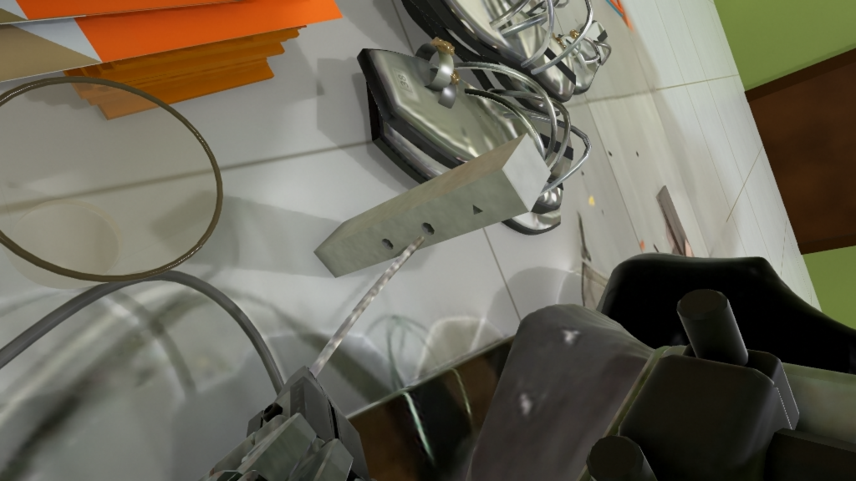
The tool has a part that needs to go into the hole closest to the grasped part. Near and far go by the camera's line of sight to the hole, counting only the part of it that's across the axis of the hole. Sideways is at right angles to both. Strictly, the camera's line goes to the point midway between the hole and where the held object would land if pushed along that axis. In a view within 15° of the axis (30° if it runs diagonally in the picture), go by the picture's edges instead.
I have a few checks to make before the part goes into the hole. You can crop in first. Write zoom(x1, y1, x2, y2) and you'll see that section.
zoom(370, 200, 470, 300)
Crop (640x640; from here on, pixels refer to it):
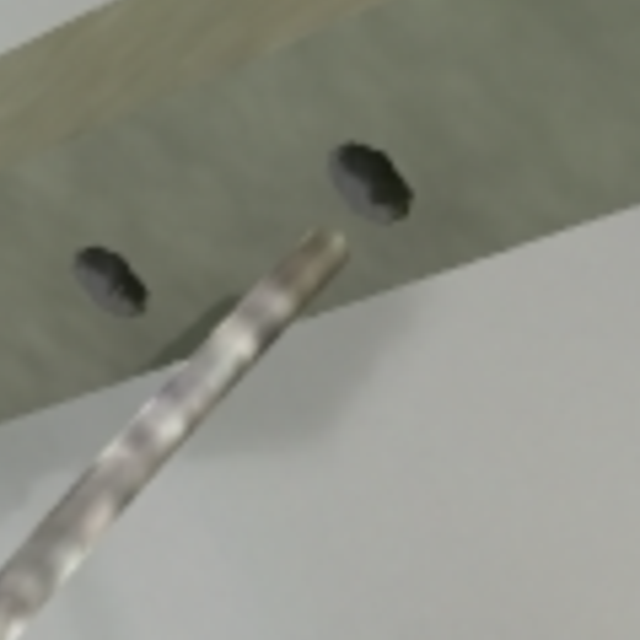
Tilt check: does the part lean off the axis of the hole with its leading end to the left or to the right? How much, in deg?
0.0°
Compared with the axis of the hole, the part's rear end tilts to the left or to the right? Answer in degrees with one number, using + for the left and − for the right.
0.0
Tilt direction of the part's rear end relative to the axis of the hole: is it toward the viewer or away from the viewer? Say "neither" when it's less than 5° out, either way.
neither
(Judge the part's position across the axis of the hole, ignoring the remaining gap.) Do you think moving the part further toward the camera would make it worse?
Yes
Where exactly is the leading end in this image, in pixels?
[330, 243]
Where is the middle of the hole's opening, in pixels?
[369, 183]
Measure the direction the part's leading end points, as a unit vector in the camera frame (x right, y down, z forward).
[0.45, -0.60, 0.66]
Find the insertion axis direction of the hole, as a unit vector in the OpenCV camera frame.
[0.45, -0.59, 0.67]
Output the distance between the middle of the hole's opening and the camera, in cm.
22.9 cm
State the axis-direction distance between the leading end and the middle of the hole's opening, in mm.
10
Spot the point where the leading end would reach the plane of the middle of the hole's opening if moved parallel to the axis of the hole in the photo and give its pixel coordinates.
[388, 168]
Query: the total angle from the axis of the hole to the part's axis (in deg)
0.7
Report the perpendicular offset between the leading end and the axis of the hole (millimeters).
3
